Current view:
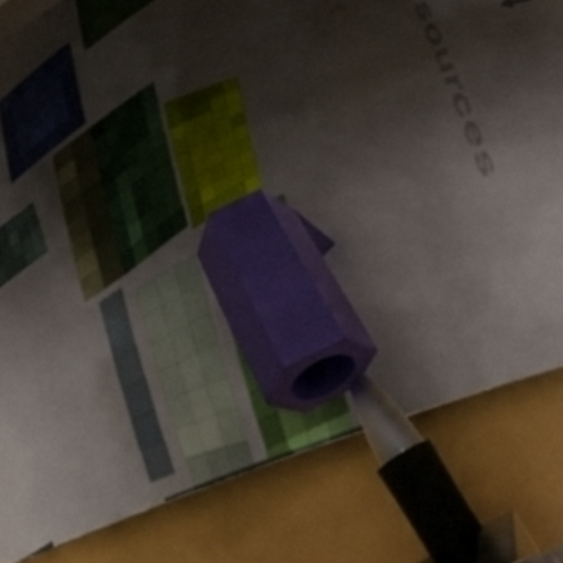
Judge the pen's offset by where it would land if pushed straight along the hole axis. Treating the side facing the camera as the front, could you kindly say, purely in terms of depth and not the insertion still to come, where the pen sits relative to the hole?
Behind it

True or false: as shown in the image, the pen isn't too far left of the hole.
True

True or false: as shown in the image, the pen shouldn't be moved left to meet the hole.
False

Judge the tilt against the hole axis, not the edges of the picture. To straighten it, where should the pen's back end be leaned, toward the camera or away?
It should be leaned toward the camera.

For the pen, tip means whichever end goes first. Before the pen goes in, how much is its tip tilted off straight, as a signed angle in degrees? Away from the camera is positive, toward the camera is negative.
-14°

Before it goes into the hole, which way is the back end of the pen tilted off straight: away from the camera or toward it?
The back end is tilted 14° away from the camera.

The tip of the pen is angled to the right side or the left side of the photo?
It is angled to the left side.

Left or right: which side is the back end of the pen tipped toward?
Right

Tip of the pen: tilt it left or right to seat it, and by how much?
Right by 2°
